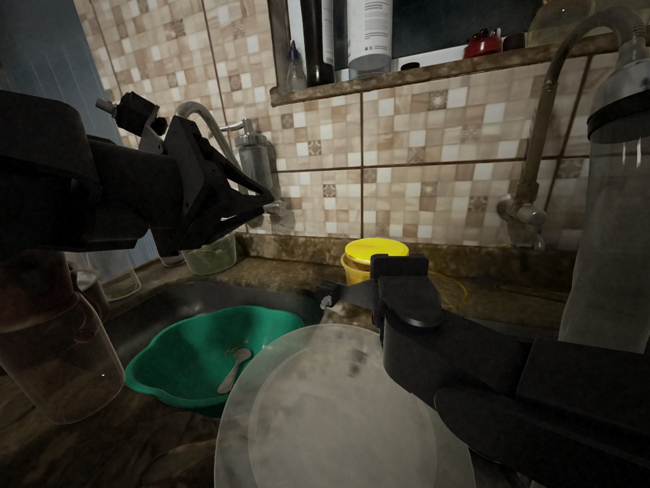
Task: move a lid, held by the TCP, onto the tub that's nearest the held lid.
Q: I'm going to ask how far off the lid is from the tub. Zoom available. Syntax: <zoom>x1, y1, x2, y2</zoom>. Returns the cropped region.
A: <zoom>320, 200, 440, 320</zoom>
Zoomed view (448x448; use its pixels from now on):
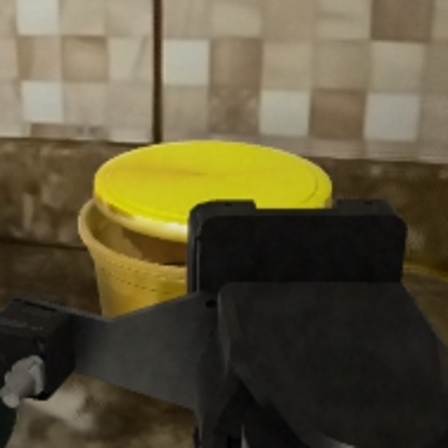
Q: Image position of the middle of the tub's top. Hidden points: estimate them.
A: (192, 216)
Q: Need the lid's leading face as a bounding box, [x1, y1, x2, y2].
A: [93, 154, 332, 245]
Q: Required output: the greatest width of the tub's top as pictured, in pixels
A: 234 px
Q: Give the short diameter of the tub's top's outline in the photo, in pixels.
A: 98 px
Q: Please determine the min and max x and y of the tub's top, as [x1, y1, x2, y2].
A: [78, 173, 312, 271]
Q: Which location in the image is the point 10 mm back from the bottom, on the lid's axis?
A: (209, 176)
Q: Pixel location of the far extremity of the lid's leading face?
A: (208, 154)
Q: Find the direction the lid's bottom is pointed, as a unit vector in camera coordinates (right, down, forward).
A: [0.06, 0.94, 0.35]
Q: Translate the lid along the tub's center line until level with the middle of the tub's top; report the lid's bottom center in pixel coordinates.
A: (209, 205)
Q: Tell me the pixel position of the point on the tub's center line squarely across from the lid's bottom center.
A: (192, 205)
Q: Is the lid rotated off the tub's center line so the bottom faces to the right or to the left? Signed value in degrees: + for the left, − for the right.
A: 0
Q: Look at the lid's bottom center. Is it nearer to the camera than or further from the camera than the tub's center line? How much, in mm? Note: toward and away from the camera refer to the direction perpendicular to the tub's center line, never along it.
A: Hard to tell from this view: probably between 5.0 mm further and 17.0 mm further. I'd look again from closer, or from another side.
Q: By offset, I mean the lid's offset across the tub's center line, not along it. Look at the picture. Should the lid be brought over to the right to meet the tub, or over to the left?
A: left
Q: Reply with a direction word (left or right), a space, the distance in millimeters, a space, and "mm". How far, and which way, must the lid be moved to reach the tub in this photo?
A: left 8.3 mm
